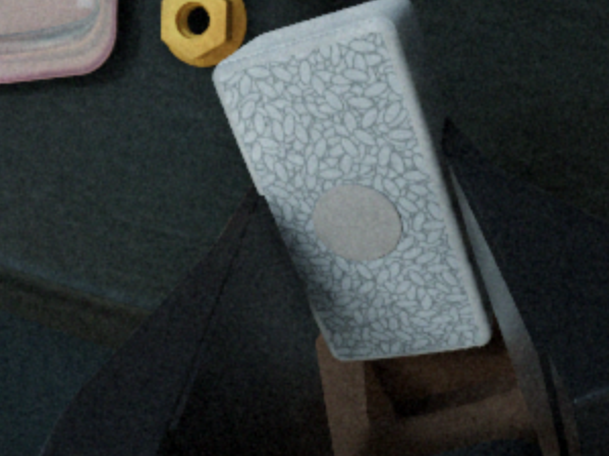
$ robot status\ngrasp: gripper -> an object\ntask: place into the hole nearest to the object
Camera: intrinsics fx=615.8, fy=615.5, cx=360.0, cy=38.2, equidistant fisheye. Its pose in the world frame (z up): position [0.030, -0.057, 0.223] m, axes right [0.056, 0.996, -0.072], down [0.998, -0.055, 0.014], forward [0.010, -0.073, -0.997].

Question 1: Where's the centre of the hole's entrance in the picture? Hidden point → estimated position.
x=437, y=368
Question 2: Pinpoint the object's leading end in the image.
x=419, y=324
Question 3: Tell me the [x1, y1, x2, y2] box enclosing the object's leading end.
[337, 282, 496, 366]
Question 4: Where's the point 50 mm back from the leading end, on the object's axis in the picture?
x=346, y=130
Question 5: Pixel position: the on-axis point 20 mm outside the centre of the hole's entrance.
x=418, y=322
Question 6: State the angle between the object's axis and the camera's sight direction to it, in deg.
52°
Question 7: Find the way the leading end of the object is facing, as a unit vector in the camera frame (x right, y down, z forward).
[0.32, 0.93, 0.18]
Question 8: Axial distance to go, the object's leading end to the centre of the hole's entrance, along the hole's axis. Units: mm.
16.9 mm
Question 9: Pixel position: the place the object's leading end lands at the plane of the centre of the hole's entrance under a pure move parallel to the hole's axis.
x=435, y=363
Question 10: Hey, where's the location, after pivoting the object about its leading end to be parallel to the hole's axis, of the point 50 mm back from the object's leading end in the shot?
x=353, y=158
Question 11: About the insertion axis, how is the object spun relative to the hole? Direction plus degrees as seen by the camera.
CW 12°
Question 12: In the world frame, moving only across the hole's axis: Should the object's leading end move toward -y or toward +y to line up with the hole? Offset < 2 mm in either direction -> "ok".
ok
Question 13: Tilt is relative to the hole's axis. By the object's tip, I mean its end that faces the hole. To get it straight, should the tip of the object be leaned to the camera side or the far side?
Lean it 14° to the far side.
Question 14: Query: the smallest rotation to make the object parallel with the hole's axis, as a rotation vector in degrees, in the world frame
[-4, 13, -1]
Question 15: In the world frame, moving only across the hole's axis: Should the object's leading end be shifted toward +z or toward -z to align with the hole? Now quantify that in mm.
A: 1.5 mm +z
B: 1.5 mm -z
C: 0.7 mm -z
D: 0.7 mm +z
A
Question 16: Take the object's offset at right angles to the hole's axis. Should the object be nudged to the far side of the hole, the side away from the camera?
No
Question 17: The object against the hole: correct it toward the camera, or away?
toward the camera
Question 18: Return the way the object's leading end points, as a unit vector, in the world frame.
[0.95, 0.25, -0.19]
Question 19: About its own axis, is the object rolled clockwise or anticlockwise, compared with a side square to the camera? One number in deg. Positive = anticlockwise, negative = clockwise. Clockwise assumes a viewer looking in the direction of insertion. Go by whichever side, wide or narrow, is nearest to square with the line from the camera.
-21
